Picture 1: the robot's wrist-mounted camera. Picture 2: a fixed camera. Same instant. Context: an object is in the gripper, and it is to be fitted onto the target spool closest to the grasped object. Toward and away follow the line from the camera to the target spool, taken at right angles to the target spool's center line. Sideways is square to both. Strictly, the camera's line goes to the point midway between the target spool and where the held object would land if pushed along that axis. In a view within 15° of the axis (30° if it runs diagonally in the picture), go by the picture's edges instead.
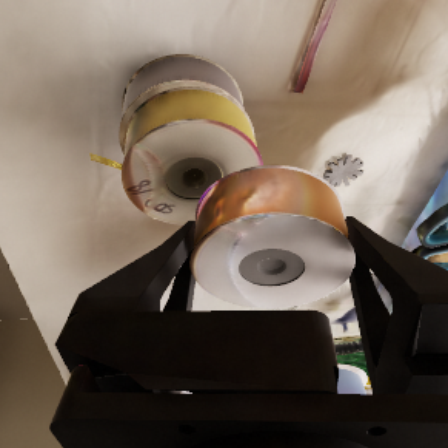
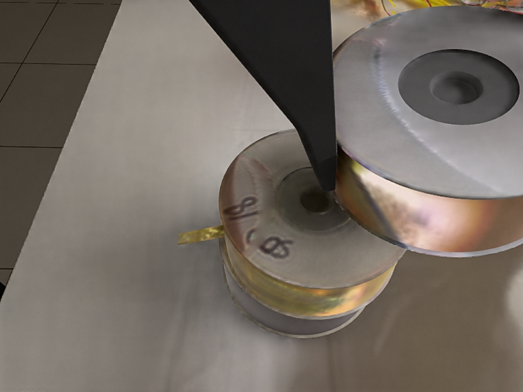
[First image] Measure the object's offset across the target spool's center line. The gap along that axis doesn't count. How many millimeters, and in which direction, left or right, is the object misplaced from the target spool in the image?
31 mm, right

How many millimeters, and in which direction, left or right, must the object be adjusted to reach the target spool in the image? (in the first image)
31 mm, left

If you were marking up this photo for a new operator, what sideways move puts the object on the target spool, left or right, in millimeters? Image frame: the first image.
Left, 31 mm

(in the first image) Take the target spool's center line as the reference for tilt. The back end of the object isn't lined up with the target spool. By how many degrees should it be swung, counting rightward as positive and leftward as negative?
+9°

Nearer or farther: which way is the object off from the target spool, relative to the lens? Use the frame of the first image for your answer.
Farther
